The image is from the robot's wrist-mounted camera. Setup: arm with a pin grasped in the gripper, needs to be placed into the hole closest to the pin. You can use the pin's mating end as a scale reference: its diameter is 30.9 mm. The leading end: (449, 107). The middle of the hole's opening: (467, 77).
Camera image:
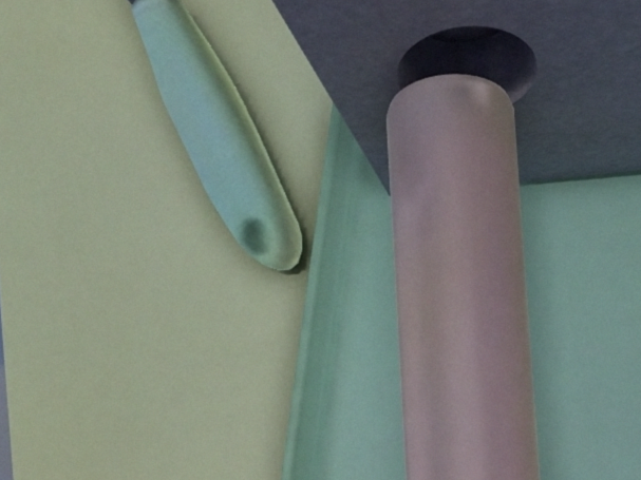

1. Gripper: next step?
Move the pin 4.5 mm right. Then guide it straight in.

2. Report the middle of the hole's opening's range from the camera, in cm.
15.4 cm

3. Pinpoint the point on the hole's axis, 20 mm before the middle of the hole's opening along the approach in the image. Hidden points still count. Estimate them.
(471, 156)

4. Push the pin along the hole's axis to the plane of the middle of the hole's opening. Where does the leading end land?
(448, 78)

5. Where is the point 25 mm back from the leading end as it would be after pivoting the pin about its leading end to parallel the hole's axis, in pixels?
(454, 209)

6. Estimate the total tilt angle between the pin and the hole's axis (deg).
1.5
